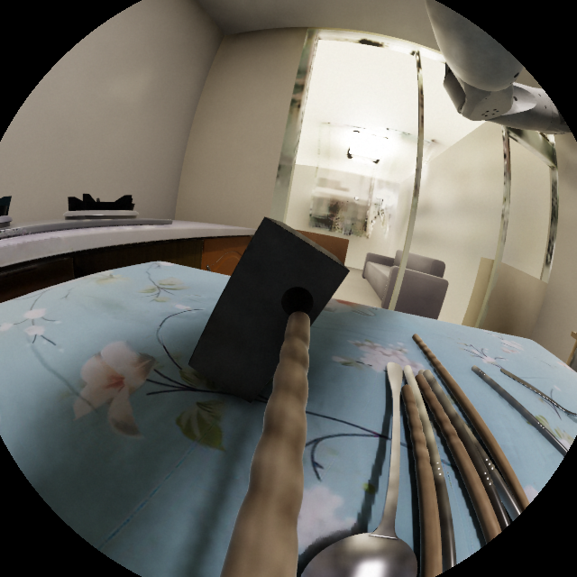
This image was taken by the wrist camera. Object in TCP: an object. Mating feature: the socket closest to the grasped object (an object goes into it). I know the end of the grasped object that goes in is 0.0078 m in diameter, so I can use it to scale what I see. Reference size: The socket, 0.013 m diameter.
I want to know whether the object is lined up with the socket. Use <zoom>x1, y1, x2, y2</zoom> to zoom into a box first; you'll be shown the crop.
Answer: <zoom>270, 260, 380, 370</zoom>
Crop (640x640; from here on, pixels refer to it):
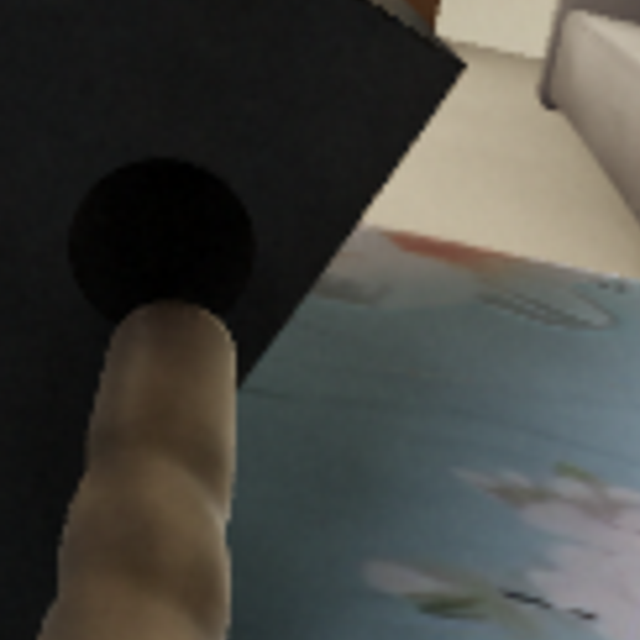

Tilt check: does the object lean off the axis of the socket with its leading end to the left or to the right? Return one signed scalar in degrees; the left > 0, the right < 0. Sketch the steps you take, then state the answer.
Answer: Leading end at (172, 354)
10 mm back along its center line: (162, 426)
If it were straight, that would be at (161, 425)
The difference has a component of 1.2 px to the right
At about 18.46 px/mm, that's 1.2 / 18.46 = 0.1 mm
Its rear end leans asin(0.1 / 10) = 1° that way, so its leading end points to the left
Answer: +1

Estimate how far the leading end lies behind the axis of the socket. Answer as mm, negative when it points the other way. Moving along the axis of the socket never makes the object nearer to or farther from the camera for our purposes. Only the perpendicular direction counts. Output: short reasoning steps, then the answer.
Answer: Leading end at (172, 354), socket at (161, 249)
Gap along the axis ≈ 11.8 mm
Pushed straight in, it lands at (182, 288)
Its miss has a component of 35.4 px away from the viewer
Scale that way ≈ 13.56 px/mm
Offset = 35.4 / 13.56 = 2.6 mm
Answer: +2.6
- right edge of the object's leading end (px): (235, 364)
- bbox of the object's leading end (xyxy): [109, 295, 235, 411]
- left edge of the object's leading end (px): (109, 343)
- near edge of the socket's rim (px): (176, 159)
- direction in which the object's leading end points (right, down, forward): [0.10, -0.26, 0.96]
